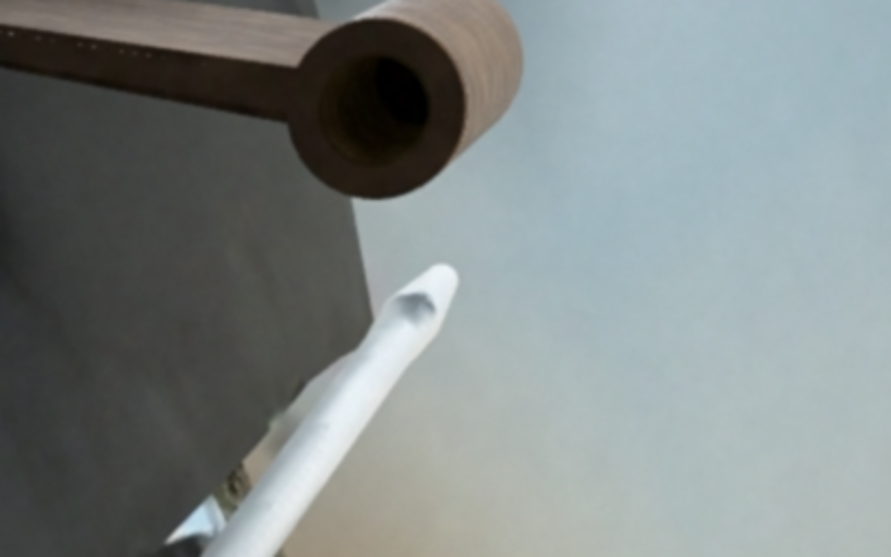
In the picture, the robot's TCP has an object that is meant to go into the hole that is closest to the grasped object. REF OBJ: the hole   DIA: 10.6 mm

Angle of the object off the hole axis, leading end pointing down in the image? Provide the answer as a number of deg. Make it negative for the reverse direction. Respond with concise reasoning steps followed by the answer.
Leading end at [441, 279]
50 mm back along its center line: [286, 496]
If it were straight, that would be at [335, 397]
The difference has a component of 105.6 px down in the image
At about 12.37 px/mm, that's 105.6 / 12.37 = 8.5 mm
Its back end leans asin(8.5 / 50) = 10° that way, so its leading end points up in the image
Answer: -10
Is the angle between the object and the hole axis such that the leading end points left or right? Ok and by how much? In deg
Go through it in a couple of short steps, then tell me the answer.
Leading end at [441, 279]
50 mm back along its center line: [286, 496]
If it were straight, that would be at [335, 397]
The difference has a component of 44.5 px left
At about 12.69 px/mm, that's 44.5 / 12.69 = 3.5 mm
Its back end leans asin(3.5 / 50) = 4° that way, so its leading end points right
Answer: 4° right
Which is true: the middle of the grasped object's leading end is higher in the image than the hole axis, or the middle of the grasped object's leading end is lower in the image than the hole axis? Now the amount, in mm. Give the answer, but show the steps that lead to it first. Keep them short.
Leading end at [441, 279], hole at [374, 109]
Gap along the axis ≈ 23.3 mm
Pushed straight in, it lands at [479, 237]
Its miss has a component of 121.1 px down in the image
Scale that way ≈ 9.91 px/mm
Offset = 121.1 / 9.91 = 12.2 mm
Answer: 12.2 mm lower
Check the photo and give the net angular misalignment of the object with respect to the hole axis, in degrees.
11
